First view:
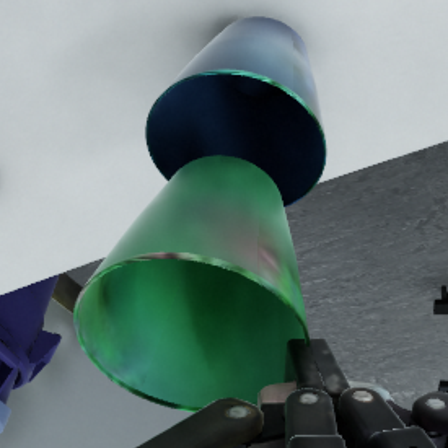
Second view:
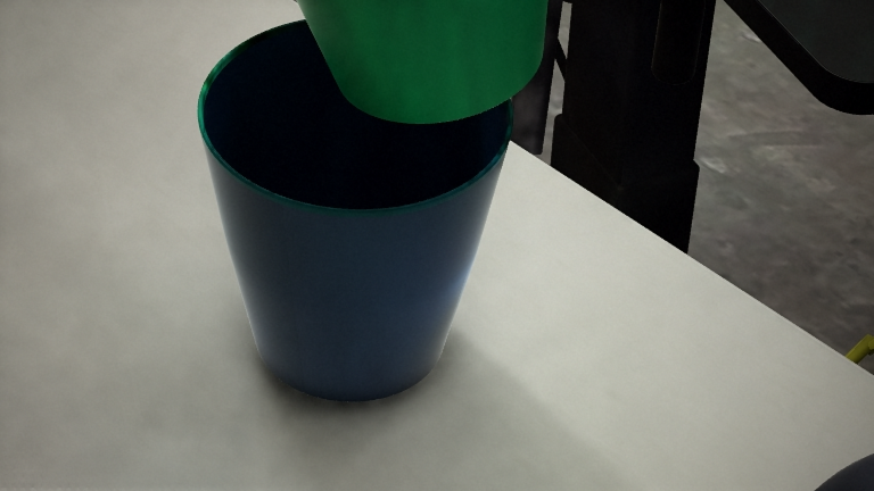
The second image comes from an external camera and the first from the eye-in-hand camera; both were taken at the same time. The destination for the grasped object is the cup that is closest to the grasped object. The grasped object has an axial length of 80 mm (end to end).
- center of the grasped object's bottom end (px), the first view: (223, 206)
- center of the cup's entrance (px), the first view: (234, 150)
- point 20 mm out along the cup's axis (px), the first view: (225, 181)
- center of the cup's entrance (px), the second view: (356, 108)
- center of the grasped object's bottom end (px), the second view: (439, 59)
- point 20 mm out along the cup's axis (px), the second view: (358, 44)
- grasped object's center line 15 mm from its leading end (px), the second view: (430, 9)
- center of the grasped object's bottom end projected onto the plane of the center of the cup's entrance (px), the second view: (436, 106)
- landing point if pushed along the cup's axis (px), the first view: (229, 183)

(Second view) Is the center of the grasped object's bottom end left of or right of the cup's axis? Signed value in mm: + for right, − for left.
20.2

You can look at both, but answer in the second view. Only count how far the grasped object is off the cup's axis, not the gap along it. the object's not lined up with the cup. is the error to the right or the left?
to the right

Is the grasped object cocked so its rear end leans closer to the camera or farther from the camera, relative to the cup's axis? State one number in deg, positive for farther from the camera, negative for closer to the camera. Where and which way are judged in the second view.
1

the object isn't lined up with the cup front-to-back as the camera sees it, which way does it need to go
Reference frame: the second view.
forward, toward the camera

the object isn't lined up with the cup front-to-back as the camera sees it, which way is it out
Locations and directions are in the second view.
back, away from the camera
